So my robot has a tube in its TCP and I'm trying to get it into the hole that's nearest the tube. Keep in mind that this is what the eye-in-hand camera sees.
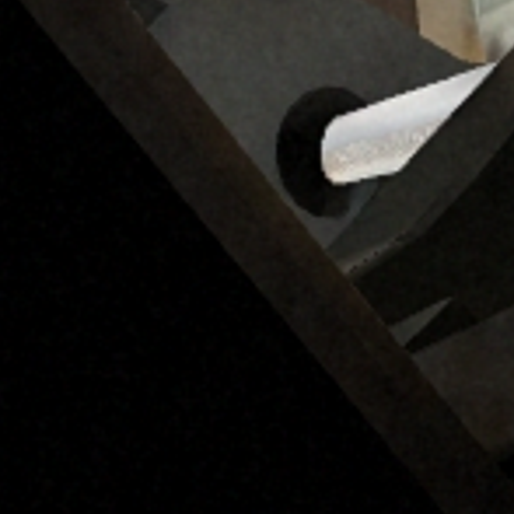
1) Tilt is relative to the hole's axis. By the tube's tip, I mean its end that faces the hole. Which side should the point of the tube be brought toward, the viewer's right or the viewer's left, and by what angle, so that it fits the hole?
The viewer's right, 15°
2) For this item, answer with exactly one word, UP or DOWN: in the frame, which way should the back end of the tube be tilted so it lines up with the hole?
UP
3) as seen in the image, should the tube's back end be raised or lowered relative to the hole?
it should be raised.
